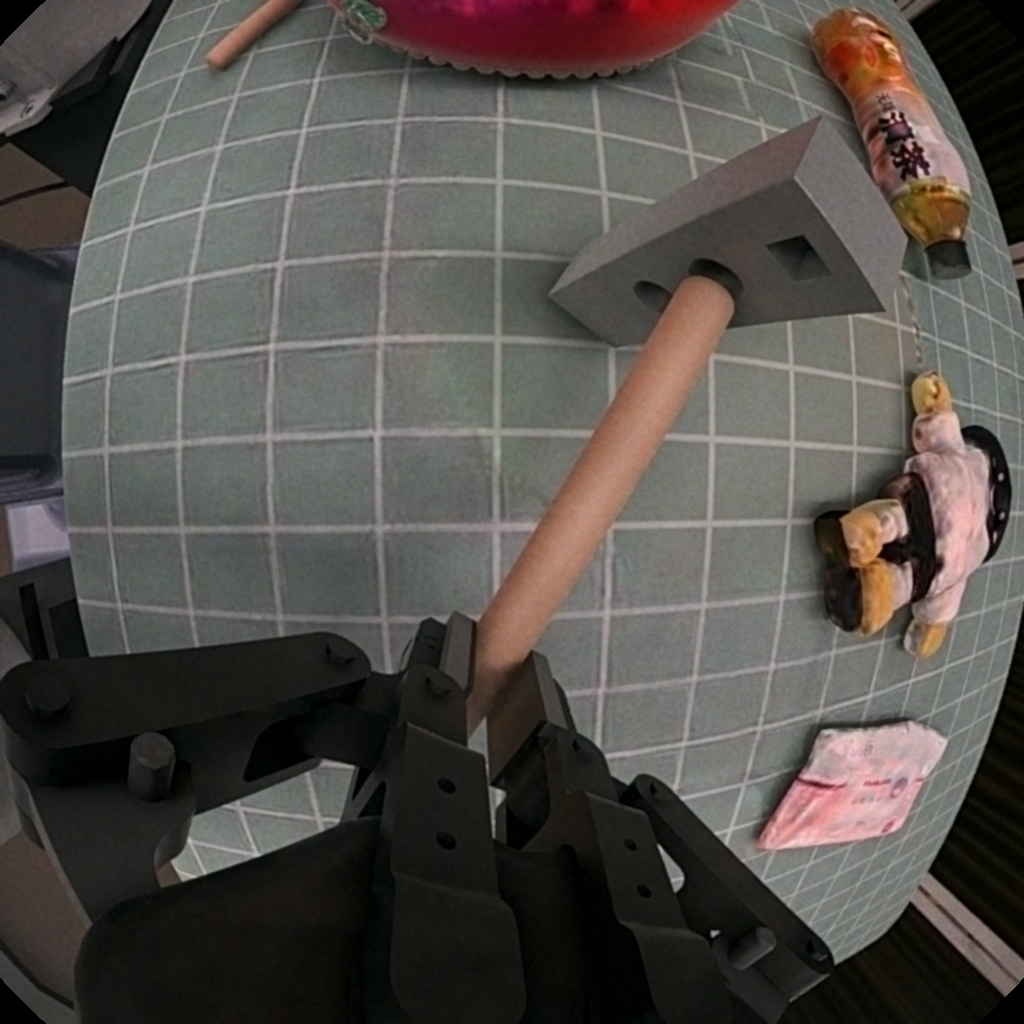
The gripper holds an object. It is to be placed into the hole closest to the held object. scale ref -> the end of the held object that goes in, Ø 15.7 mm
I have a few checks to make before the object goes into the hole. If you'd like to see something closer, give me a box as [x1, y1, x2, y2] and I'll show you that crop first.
[530, 180, 800, 450]
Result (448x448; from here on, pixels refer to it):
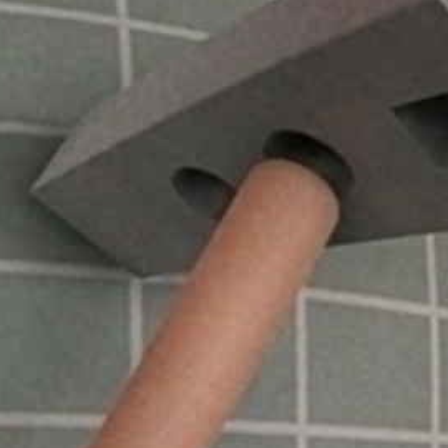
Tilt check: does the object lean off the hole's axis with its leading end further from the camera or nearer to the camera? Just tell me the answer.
Nearer
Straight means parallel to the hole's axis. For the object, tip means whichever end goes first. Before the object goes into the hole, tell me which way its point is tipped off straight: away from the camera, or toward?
Toward
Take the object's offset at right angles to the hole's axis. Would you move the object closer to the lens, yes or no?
Yes
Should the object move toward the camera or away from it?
toward
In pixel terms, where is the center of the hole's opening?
(308, 166)
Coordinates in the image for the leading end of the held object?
(301, 182)
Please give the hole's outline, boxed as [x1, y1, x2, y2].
[262, 129, 355, 201]
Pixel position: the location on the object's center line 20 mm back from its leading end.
(246, 280)
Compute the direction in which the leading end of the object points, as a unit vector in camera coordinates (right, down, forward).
[0.51, -0.85, -0.12]
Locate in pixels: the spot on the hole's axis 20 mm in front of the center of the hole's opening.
(255, 259)
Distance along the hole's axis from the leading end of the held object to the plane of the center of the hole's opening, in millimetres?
2 mm
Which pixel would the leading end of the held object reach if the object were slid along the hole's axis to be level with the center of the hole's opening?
(307, 172)
